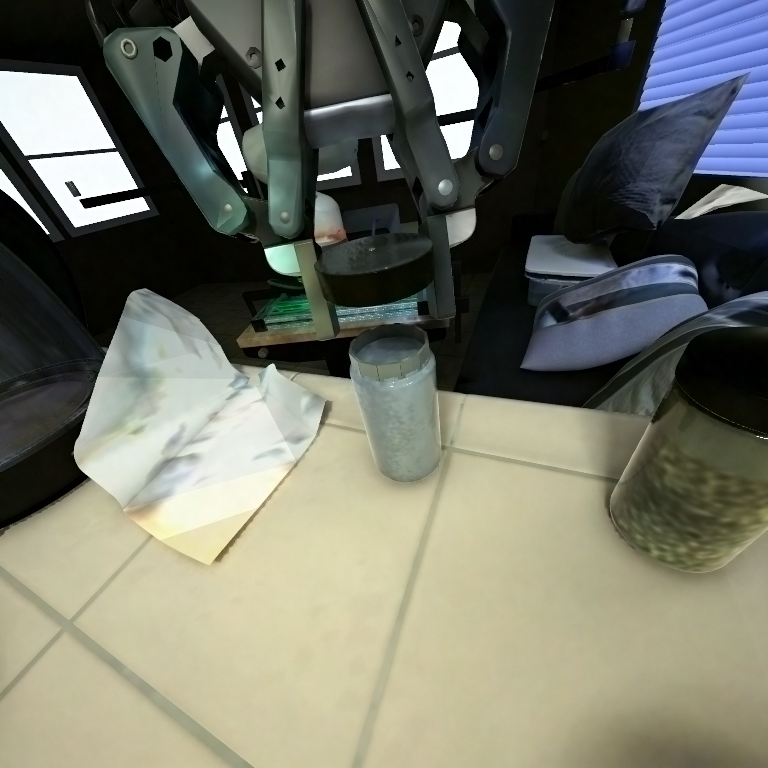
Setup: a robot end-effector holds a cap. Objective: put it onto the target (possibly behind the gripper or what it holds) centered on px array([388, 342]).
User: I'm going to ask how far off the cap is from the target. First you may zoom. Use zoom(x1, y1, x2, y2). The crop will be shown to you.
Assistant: zoom(280, 210, 470, 400)
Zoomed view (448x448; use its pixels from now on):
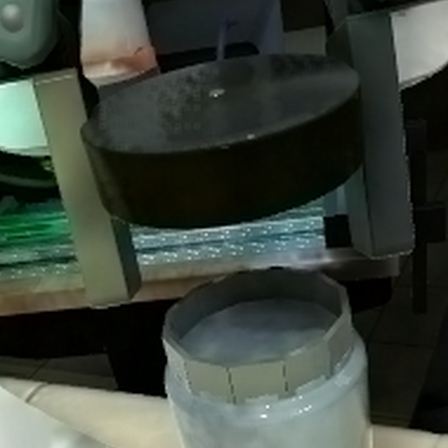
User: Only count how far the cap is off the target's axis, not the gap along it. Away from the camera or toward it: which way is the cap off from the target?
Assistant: toward
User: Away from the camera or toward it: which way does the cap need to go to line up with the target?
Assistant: away
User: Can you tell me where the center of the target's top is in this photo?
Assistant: [255, 312]
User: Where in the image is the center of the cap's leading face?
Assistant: [231, 170]
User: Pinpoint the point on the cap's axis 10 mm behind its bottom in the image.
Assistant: [219, 108]
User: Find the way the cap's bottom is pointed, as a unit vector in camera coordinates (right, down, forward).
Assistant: [0.17, 0.77, 0.62]
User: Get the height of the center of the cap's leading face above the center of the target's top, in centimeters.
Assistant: 3.14 cm
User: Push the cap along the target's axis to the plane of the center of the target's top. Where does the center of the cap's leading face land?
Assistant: [258, 330]
